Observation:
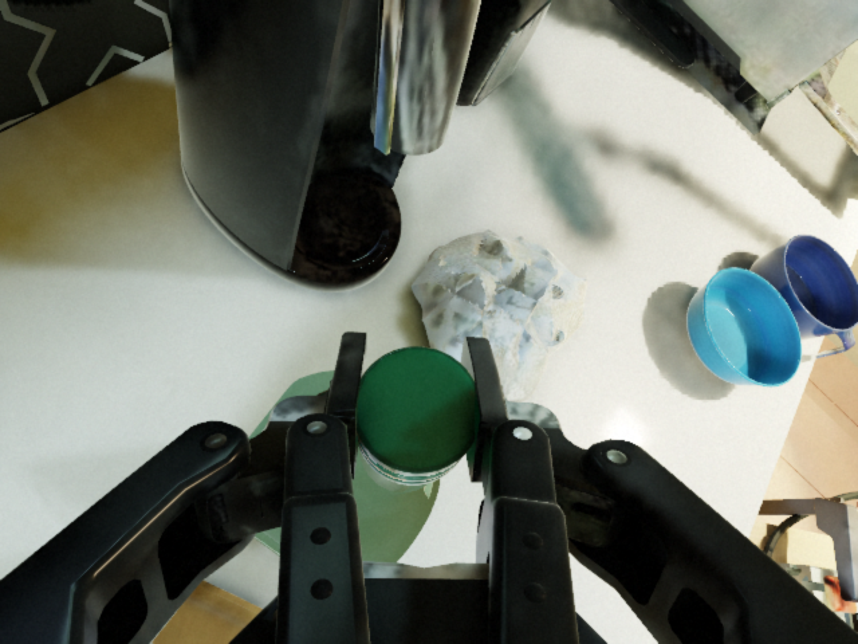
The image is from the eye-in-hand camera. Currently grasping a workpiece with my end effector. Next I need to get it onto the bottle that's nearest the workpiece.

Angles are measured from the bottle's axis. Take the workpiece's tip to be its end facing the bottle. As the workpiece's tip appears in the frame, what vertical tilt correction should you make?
Tip tilted up
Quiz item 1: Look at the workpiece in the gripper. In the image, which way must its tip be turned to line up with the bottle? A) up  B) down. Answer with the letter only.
A
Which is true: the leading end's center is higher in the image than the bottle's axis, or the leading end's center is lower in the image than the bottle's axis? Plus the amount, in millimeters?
3 mm higher
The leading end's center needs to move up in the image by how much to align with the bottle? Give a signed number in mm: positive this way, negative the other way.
-3
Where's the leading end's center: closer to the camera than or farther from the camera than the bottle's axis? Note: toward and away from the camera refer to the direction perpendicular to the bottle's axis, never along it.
farther
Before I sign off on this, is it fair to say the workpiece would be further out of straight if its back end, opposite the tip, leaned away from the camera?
No
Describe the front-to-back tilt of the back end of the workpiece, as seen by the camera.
Leaning toward the camera
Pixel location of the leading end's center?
(412, 427)
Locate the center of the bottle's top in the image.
(402, 445)
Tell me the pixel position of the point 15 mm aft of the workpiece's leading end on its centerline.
(416, 414)
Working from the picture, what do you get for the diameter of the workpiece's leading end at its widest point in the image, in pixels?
112
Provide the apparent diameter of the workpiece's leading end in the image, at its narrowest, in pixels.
111
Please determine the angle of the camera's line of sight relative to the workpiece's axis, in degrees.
13.2
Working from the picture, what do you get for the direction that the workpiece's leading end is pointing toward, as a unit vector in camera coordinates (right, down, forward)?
[-0.08, 0.40, 0.91]
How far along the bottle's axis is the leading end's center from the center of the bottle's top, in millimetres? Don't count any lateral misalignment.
4 mm
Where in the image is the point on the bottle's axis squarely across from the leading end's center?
(407, 443)
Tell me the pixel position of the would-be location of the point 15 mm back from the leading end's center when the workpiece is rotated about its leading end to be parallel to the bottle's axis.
(431, 418)
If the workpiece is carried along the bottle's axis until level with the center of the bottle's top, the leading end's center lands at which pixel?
(407, 430)
